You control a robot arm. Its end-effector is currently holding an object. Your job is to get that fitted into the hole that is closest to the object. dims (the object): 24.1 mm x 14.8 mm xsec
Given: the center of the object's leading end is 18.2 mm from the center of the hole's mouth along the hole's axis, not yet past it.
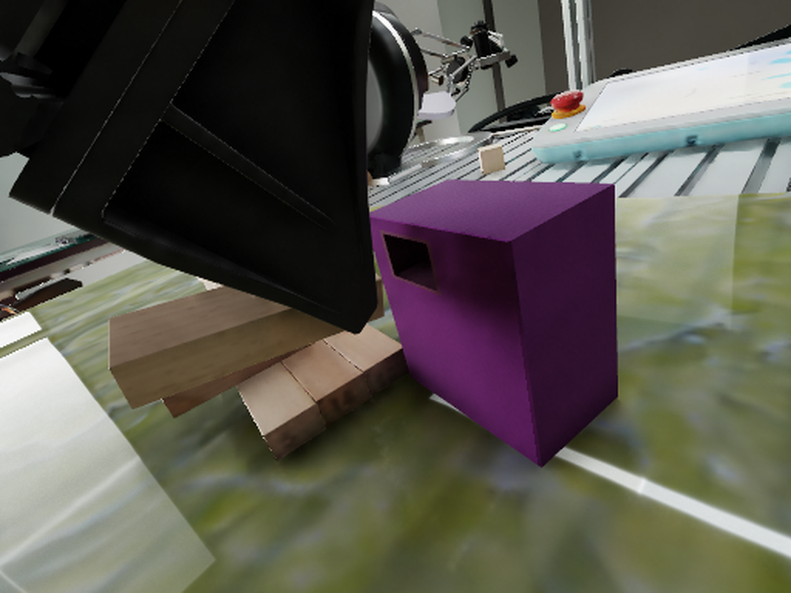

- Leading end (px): (366, 282)
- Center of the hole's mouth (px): (408, 261)
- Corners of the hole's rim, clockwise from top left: (382, 233), (426, 243), (437, 291), (394, 275)
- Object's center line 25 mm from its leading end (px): (296, 304)
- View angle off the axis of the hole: 61.6 degrees
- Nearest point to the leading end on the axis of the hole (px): (367, 282)
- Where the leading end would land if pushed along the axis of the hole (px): (408, 260)
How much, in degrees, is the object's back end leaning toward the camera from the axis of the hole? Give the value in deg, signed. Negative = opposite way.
-0.5
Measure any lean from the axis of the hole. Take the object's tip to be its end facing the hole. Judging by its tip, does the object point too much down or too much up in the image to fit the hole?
down
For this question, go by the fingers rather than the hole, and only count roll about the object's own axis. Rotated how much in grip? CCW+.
-5.6°
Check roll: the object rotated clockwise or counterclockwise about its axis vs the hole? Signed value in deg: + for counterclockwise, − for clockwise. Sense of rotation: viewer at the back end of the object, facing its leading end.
-12.4
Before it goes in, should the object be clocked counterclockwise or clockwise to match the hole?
counterclockwise
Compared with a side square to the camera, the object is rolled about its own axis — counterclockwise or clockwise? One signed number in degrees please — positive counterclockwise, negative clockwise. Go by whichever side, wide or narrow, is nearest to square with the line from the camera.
-33.6
